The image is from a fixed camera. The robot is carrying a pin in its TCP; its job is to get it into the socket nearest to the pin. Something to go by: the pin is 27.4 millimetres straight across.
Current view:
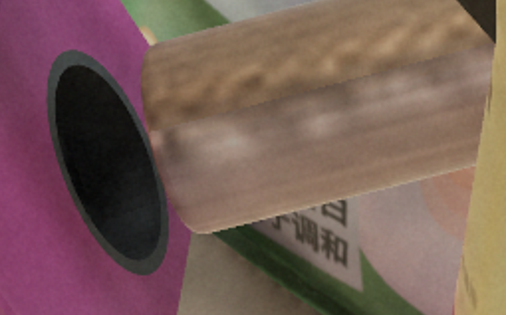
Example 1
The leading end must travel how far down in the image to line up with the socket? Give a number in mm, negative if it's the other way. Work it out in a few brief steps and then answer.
Leading end at (171, 140), socket at (108, 162)
Gap along the axis ≈ 9.8 mm
Pushed straight in, it lands at (110, 163)
Its miss has a component of 2.2 px down in the image
Scale that way ≈ 7.13 px/mm
Offset = 2.2 / 7.13 = 0.3 mm
Final answer: -0.3

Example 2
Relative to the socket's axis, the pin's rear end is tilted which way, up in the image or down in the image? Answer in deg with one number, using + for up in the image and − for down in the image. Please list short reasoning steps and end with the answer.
Leading end at (171, 140)
30 mm back along its center line: (376, 87)
If it were straight, that would be at (362, 68)
The difference has a component of 23.0 px down in the image
At about 7.3 px/mm, that's 23.0 / 7.3 = 3.2 mm
Its rear end leans asin(3.2 / 30) = 6° that way, so its leading end points up in the image
Final answer: -6

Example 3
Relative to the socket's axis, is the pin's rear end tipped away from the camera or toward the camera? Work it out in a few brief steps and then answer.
If it were straight, the pin would be seen about 68° from end-on
It's seen about 76° from end-on
Its rear end leans 76 - 68 = 8° away from the camera, so its leading end points toward the camera
Final answer: away
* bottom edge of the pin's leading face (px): (197, 235)
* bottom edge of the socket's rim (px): (145, 259)
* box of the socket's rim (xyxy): [54, 64, 160, 260]
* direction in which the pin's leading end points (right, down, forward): [-0.94, 0.24, 0.25]
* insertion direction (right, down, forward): [-0.86, 0.32, 0.39]
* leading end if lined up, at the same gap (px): (169, 139)
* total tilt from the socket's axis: 10°
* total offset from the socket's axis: 0.5 mm
